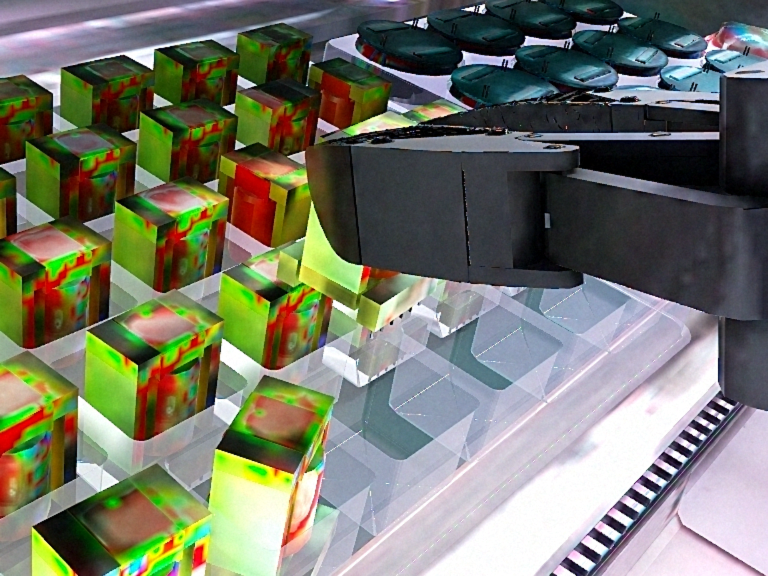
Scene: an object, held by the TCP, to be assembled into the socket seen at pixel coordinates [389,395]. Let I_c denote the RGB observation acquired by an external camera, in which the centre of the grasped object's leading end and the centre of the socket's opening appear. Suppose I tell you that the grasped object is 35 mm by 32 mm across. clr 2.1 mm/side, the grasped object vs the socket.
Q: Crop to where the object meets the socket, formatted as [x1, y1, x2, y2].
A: [120, 90, 560, 530]
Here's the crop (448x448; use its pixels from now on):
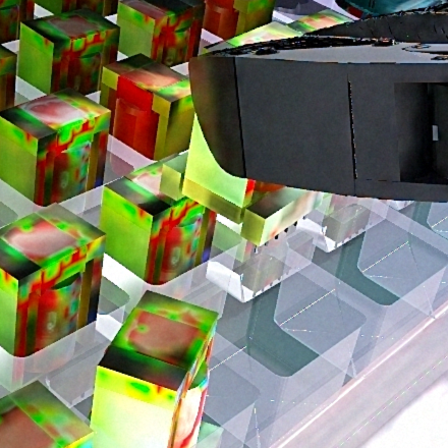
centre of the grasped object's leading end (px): [238, 212]
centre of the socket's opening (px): [274, 311]
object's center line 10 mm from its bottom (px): [244, 183]
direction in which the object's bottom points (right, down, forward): [-0.18, 0.83, 0.53]
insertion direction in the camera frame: [-0.18, 0.83, 0.53]
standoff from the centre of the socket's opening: 20.7 mm
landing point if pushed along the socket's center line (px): [227, 269]
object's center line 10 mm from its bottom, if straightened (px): [244, 183]
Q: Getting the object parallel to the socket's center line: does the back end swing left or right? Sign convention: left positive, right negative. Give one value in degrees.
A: 0
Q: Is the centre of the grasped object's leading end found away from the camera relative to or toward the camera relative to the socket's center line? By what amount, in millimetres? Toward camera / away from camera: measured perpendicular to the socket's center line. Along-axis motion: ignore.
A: 15.0 mm away
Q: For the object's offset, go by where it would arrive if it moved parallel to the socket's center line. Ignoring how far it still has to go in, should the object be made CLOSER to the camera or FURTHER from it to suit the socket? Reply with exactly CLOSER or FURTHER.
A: CLOSER
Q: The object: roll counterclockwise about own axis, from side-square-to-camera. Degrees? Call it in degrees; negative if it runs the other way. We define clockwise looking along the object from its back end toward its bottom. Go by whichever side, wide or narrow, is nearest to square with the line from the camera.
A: -30
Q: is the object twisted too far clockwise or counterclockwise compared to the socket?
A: counterclockwise
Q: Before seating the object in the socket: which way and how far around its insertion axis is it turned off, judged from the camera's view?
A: counterclockwise 5°
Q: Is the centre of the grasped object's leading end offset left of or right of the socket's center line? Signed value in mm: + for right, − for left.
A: -16.2
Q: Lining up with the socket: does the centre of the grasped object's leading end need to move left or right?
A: right
